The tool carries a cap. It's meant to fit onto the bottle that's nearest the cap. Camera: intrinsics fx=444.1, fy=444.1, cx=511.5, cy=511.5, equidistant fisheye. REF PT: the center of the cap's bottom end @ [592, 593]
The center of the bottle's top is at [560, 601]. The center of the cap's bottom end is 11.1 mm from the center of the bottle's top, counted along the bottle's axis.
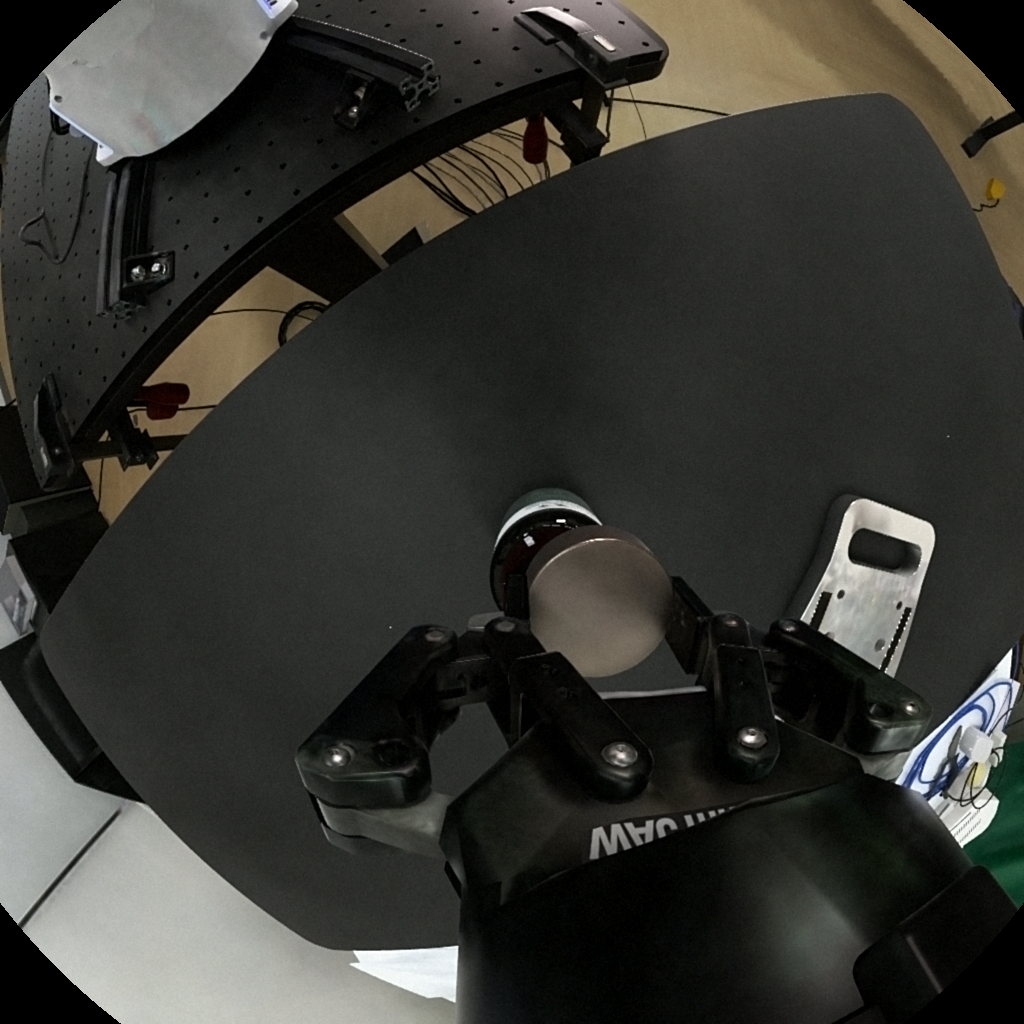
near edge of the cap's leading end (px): [576, 527]
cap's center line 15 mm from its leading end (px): [599, 610]
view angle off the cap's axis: 26 degrees
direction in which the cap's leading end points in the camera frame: [0.00, -0.23, 0.97]
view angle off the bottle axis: 23 degrees
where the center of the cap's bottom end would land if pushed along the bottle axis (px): [588, 583]
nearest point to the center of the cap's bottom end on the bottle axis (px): [562, 612]
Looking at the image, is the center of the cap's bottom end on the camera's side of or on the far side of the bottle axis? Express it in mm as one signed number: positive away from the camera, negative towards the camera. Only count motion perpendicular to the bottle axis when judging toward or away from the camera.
-4.7
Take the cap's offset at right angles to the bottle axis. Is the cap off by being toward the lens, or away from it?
Toward the lens, 4.7 mm.
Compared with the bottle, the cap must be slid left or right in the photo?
Left
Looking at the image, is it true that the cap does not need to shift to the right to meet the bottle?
Yes
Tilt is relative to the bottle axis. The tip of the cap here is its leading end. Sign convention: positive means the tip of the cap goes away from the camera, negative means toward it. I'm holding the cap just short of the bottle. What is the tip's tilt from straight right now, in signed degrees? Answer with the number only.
-3
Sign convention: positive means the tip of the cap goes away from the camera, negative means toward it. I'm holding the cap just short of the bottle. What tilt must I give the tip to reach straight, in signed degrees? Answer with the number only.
3
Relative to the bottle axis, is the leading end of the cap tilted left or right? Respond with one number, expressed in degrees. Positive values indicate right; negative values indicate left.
-1
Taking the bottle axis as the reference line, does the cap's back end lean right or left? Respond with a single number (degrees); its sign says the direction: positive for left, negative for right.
-1
